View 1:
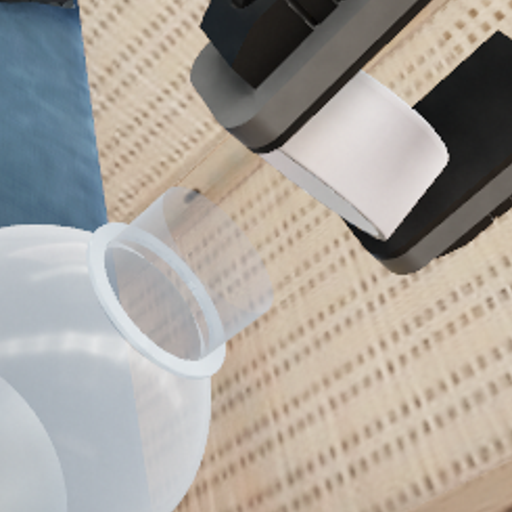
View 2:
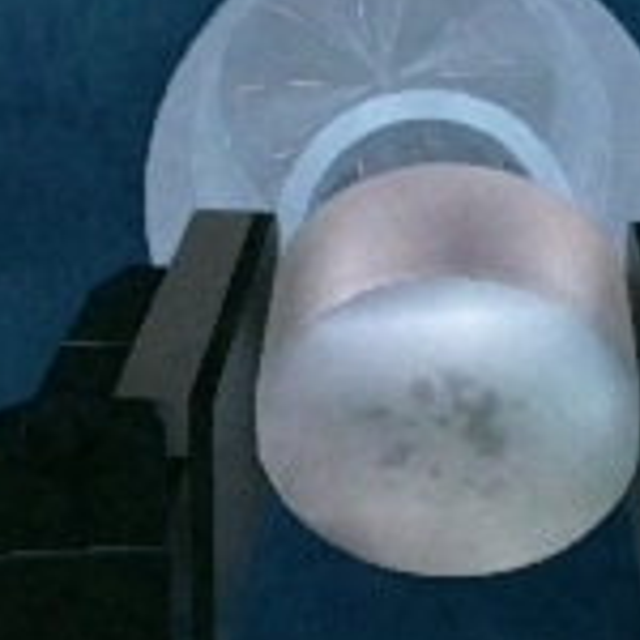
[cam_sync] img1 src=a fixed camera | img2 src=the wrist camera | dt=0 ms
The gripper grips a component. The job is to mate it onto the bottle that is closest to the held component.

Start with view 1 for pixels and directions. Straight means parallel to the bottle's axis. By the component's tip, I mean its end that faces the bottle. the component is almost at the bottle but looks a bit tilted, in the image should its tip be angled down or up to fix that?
its tip should be angled up.

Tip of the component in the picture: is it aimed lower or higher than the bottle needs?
lower

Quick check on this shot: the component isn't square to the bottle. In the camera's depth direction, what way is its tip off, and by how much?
Toward the camera, 21.5°

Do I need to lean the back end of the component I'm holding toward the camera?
Yes.
